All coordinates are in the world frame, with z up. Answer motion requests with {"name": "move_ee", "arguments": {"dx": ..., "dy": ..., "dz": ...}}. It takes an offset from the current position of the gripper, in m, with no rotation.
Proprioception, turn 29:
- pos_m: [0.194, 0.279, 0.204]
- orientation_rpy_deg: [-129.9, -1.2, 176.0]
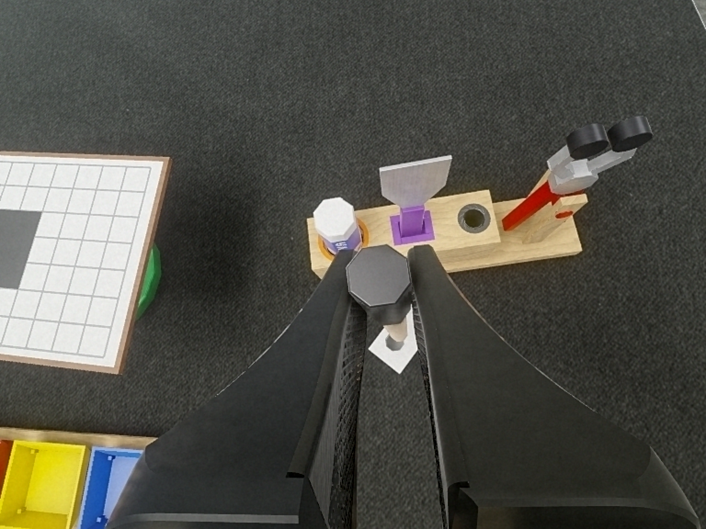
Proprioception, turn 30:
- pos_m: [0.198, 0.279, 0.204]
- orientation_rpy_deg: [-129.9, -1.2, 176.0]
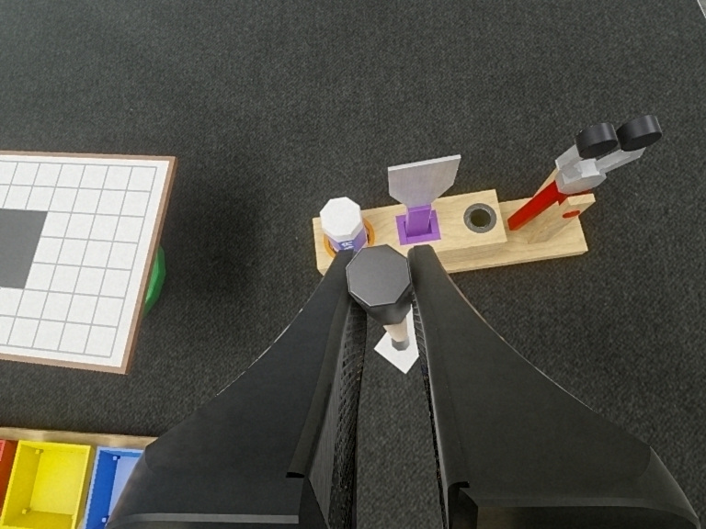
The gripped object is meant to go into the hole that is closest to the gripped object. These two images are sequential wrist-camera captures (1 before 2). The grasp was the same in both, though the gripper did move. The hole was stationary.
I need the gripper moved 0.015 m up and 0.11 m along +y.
{"name": "move_ee", "arguments": {"dx": 0.000, "dy": 0.110, "dz": 0.015}}
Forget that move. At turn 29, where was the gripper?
[0.194, 0.279, 0.204]
